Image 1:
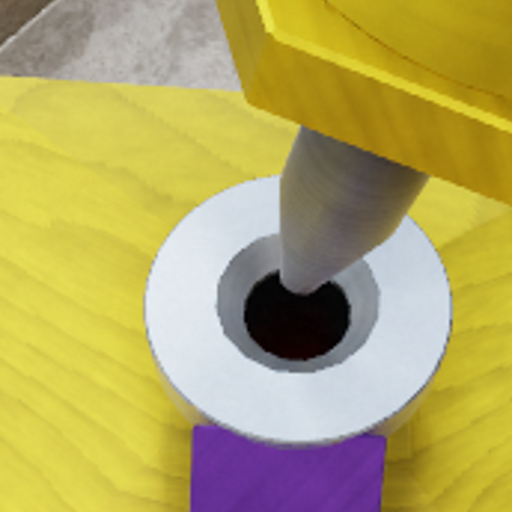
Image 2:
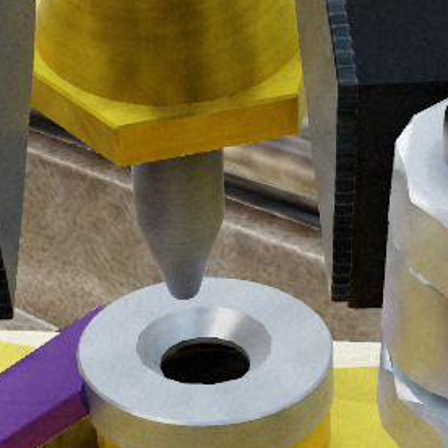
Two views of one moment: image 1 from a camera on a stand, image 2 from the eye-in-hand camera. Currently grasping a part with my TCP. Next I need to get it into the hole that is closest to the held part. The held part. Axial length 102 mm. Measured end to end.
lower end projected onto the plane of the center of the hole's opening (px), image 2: (187, 343)
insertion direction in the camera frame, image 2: [0.08, 0.93, 0.36]
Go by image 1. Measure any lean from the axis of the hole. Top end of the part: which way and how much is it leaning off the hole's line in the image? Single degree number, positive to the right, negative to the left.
14°
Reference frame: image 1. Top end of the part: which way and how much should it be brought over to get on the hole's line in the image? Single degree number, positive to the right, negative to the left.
-14°
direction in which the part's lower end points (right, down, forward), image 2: [0.08, 0.81, 0.57]
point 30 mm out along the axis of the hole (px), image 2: (190, 111)
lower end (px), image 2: (183, 288)
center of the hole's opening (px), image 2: (203, 344)
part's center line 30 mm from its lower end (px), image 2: (172, 83)
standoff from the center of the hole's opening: 7.5 mm
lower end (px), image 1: (299, 276)
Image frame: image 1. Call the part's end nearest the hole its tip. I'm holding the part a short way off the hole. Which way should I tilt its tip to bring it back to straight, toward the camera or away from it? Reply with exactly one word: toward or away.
away
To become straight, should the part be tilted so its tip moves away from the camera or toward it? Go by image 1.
It should be tilted so its tip moves away from the camera.
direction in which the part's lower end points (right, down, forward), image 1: [-0.23, 0.38, 0.89]
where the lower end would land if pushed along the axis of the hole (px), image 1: (297, 317)
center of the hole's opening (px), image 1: (297, 299)
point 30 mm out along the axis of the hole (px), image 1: (309, 78)
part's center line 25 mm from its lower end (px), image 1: (404, 76)
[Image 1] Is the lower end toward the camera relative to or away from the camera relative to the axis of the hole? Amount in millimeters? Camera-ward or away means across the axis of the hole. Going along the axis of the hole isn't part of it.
toward, 1.9 mm
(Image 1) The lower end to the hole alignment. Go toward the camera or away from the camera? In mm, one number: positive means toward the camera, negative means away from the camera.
-1.9
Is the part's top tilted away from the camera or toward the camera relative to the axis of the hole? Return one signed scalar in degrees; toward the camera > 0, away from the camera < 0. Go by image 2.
14
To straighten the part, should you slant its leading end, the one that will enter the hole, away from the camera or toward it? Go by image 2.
toward
